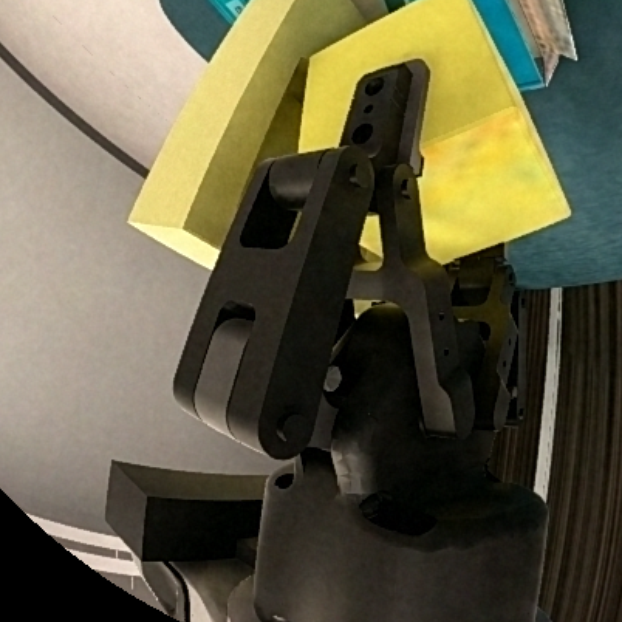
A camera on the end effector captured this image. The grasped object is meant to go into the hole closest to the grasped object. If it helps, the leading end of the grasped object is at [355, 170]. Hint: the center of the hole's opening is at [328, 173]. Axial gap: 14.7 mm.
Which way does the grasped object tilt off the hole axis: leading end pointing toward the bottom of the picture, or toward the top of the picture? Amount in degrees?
Down, 15°
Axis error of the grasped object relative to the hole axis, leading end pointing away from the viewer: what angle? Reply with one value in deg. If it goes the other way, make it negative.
-10
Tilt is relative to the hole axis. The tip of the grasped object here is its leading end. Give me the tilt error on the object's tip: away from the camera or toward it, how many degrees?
Toward the camera, 10°
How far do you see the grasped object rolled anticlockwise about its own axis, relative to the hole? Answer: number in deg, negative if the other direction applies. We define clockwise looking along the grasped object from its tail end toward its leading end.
0
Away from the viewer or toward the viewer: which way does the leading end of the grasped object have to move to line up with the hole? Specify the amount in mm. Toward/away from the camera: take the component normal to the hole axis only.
Away, 0.1 mm
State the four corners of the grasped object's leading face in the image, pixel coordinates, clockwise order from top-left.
[305, 57], [393, 150], [410, 276], [291, 202]
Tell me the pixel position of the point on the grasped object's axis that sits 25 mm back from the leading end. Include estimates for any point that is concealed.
[409, 146]
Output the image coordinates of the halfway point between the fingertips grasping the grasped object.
[448, 136]
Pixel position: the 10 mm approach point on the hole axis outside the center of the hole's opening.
[347, 171]
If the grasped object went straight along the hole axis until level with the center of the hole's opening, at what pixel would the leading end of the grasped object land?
[328, 173]
